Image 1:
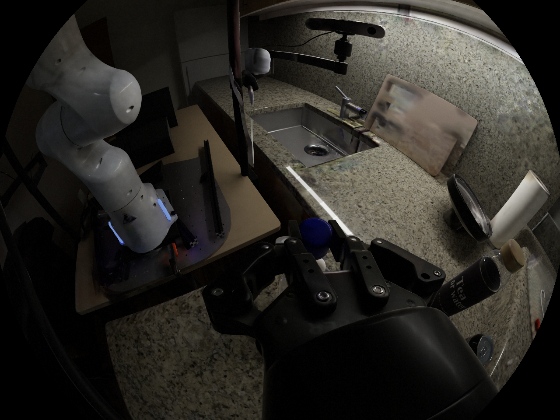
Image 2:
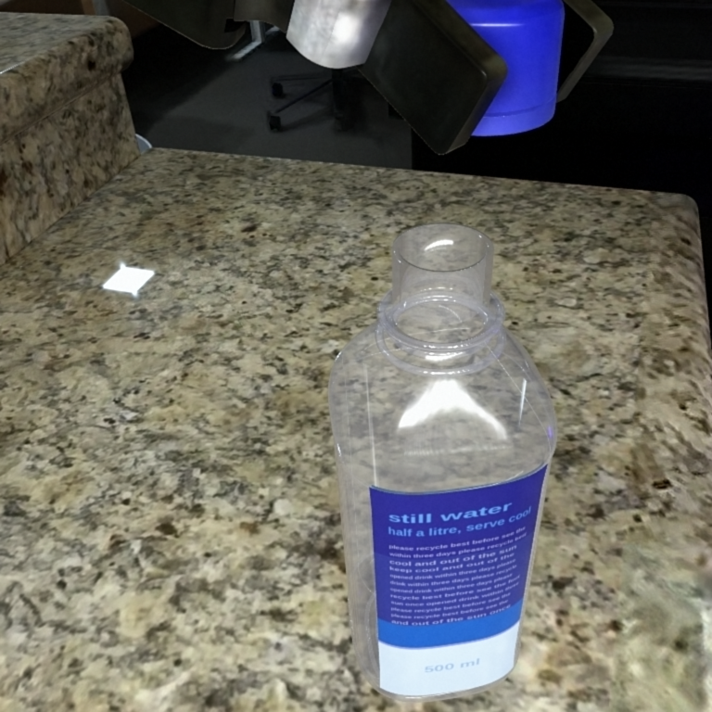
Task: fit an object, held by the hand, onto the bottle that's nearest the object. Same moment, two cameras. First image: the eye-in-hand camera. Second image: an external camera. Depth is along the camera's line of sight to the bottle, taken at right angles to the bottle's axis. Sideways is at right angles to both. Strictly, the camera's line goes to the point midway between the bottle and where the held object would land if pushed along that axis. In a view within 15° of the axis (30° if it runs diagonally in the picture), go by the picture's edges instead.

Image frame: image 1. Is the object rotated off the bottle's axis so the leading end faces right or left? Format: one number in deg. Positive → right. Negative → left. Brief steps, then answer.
Leading end at [312, 245]
20 mm back along its center line: [315, 233]
If it were straight, that would be at [315, 232]
The difference has a component of 0.4 px left
At about 1.22 px/mm, that's 0.4 / 1.22 = 0.3 mm
Its rear end leans asin(0.3 / 20) = 1° that way, so its leading end points right
=> 1
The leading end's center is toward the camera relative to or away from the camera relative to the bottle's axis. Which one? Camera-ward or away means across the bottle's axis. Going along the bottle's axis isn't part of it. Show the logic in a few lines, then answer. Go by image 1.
Image 1: leading end at [312, 245], bottle at [313, 265]
Image 2: leading end at [482, 111], bottle at [442, 247]
Let g be the gap along the axis, d the offset away from image 1's camera, and s the offset to the right in image 1
s ≈ -7.6 mm
In image 1 it looks 16.8 mm out along the axis: 0.45 g + 0.89 d + 0.04 s = 16.8
In image 2 it looks 29.7 mm out along the axis: 0.86 g - 0.45 d - 0.24 s = 29.7
Solving: g = 33.6 mm, d = 2.2 mm
=> Away
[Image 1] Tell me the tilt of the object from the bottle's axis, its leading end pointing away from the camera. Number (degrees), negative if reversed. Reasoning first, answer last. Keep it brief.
If it were straight, the object would be seen about 32° from end-on
It's seen about 31° from end-on
Its rear end leans 32 - 31 = 1° toward the camera, so its leading end points away from the camera
=> 1
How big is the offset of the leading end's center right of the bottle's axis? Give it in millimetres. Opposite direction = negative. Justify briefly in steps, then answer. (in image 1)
Leading end at [312, 245], bottle at [313, 265]
Gap along the axis ≈ 33.5 mm
Pushed straight on, it lands at [307, 261]
Its miss has a component of 7.3 px left
Scale that way ≈ 0.96 px/mm
Offset = 7.3 / 0.96 = 7.6 mm
=> -7.6
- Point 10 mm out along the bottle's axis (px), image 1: [315, 261]
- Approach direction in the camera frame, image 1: [-0.01, 0.66, 0.76]
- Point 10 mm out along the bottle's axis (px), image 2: [443, 210]
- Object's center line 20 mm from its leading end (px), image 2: [488, 12]
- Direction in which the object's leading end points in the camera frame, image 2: [0.04, 0.80, 0.60]
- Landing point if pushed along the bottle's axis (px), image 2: [474, 244]
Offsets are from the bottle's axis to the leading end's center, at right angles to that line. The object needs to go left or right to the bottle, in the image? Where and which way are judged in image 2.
Left
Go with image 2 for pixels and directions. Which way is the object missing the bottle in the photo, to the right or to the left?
It's missing it to the right.
